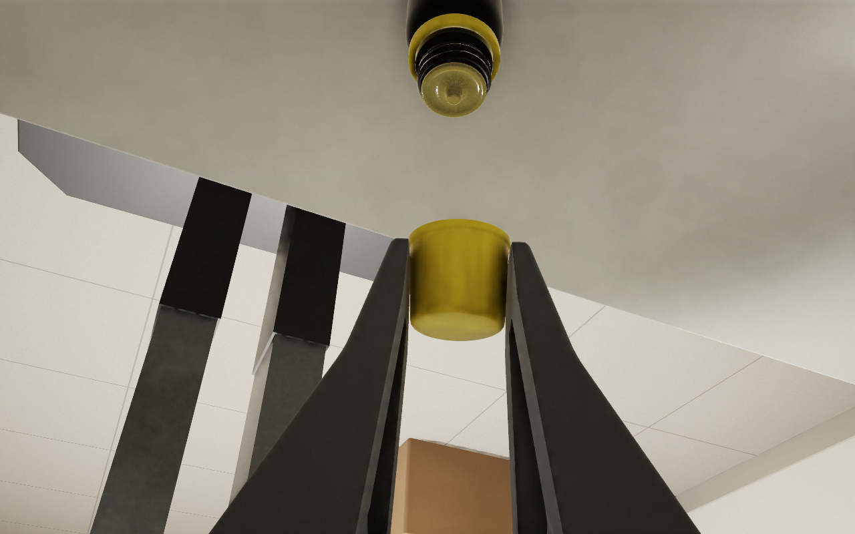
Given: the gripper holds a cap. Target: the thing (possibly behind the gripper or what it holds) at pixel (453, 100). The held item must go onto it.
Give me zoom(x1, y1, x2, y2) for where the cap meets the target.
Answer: zoom(320, 30, 640, 350)
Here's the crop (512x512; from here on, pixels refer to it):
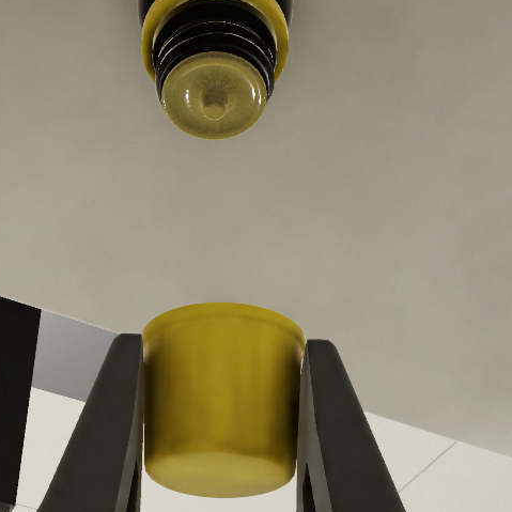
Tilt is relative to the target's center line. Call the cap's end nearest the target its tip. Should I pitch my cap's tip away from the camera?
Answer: Yes.
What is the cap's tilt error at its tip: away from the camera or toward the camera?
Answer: The tip is off by 14° toward the camera.
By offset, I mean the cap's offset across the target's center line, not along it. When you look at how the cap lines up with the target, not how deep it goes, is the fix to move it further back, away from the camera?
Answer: No
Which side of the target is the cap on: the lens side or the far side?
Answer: the far side
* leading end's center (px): (223, 340)
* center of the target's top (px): (214, 112)
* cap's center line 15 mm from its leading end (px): (220, 446)
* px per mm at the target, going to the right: 6.8
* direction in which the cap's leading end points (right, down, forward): [0.04, -0.91, 0.41]
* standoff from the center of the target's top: 37.0 mm
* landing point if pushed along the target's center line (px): (223, 155)
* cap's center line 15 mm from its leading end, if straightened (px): (223, 432)
